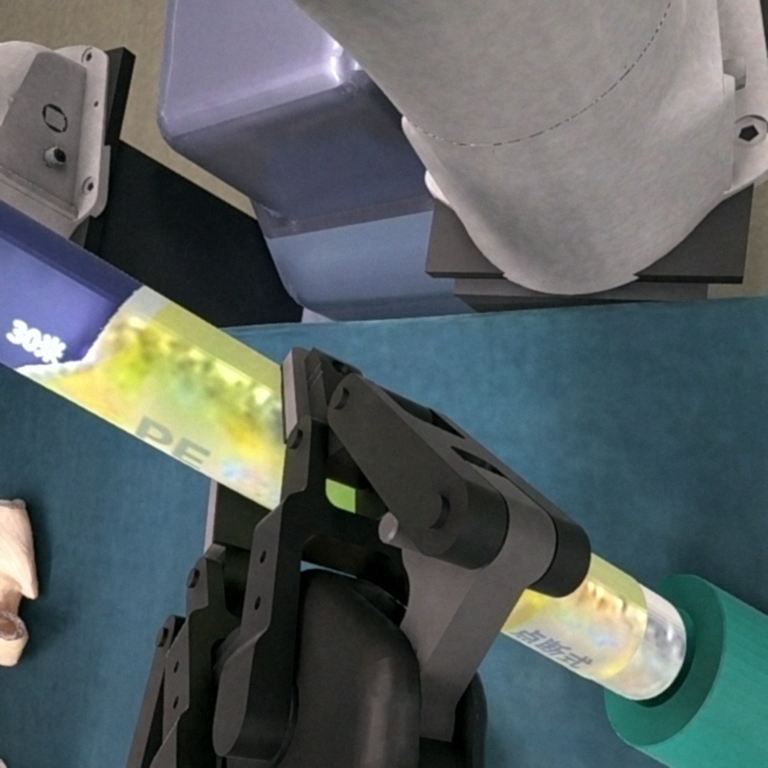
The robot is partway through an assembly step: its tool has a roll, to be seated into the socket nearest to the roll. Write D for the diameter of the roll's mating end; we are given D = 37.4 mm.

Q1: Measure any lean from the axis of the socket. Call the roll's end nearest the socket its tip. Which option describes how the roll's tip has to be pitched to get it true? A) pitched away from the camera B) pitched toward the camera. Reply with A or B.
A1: B

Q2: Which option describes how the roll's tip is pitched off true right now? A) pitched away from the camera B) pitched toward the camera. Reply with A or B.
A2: A

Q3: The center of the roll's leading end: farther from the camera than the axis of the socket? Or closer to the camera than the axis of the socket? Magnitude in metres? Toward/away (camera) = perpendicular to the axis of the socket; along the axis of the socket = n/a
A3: Closer, 0.0151 m

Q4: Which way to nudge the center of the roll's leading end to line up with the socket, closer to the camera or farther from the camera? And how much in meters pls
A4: Farther, 0.0151 m
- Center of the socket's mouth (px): (658, 654)
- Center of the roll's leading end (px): (645, 648)
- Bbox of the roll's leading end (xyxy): [608, 599, 688, 701]
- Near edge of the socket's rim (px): (688, 672)
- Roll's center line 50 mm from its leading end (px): (535, 585)
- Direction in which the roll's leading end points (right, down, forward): [0.83, 0.51, 0.23]
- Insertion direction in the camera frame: [0.87, 0.50, 0.03]
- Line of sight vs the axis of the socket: 57.5 degrees
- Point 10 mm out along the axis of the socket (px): (635, 641)
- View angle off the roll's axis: 46.9 degrees
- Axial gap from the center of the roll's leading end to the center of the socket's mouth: 0.0145 m
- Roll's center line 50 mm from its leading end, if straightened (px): (522, 578)
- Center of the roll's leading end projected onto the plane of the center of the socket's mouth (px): (681, 668)
